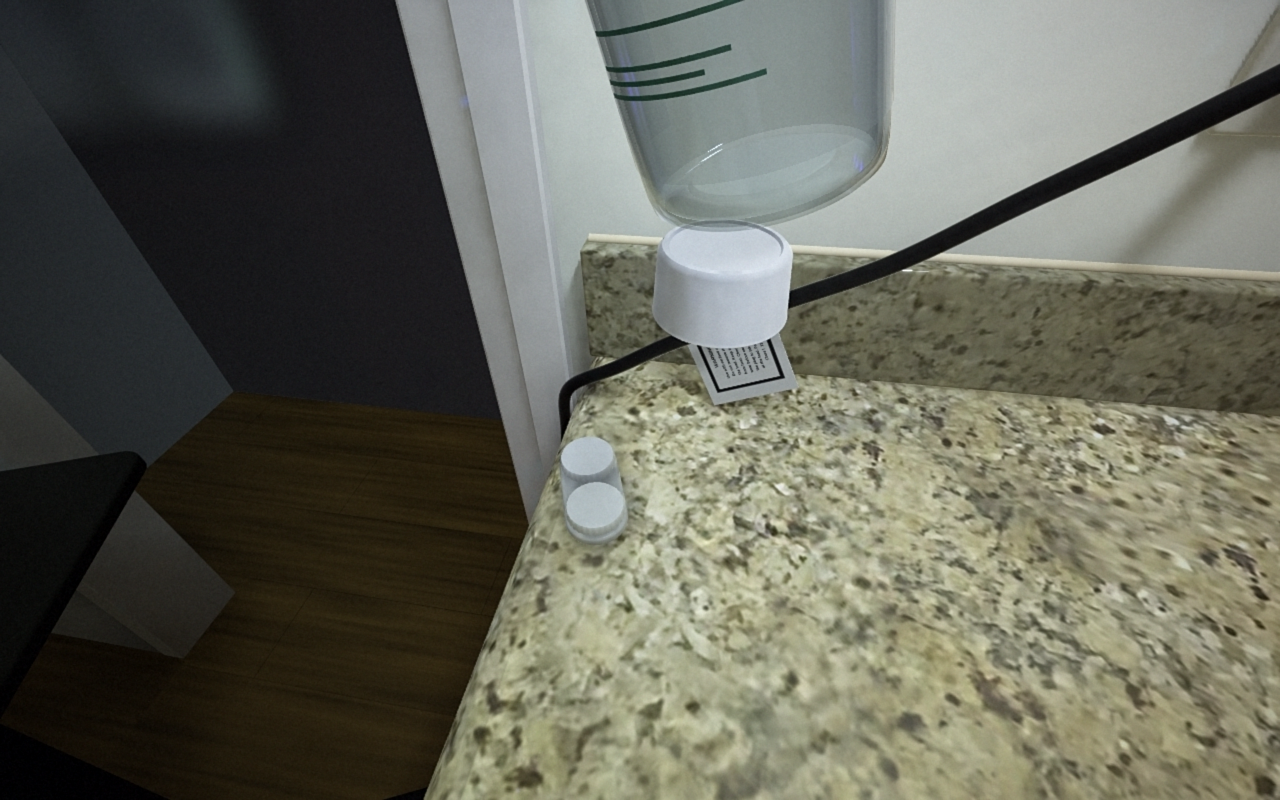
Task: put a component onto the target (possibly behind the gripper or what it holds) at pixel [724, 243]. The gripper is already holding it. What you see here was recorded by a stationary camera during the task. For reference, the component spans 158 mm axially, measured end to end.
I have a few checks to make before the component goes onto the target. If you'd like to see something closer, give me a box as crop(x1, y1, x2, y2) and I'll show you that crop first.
crop(510, 0, 970, 460)
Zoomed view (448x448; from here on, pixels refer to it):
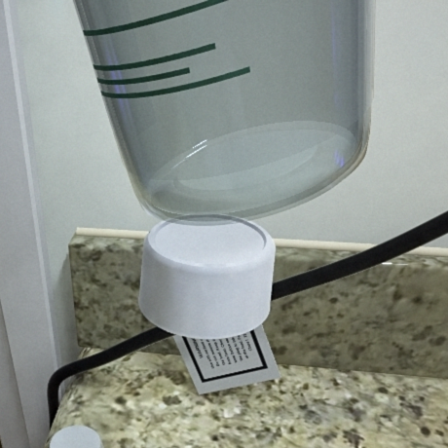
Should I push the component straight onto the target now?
No. Swing the component's top 15° right and 3° farther from the camera, pivoting on its lower end. Move the component 7.5 mm left and 6.0 mm closer to the camera. Then push it straight on.
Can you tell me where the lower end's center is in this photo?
(246, 173)
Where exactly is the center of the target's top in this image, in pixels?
(209, 237)
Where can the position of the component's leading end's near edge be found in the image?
(245, 225)
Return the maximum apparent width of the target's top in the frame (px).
129 px
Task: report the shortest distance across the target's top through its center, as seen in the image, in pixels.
56 px
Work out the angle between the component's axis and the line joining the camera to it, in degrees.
68°
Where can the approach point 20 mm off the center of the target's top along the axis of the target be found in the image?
(216, 156)
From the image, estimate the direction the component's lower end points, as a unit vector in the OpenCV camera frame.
[0.29, 0.72, 0.64]
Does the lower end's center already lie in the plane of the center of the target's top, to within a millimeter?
no
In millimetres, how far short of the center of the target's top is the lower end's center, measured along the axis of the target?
14.4 mm
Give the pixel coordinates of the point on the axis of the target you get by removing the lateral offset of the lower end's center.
(214, 180)
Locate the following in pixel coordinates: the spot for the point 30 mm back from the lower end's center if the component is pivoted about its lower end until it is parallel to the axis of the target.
(265, 27)
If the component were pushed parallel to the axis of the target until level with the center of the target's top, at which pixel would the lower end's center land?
(239, 228)
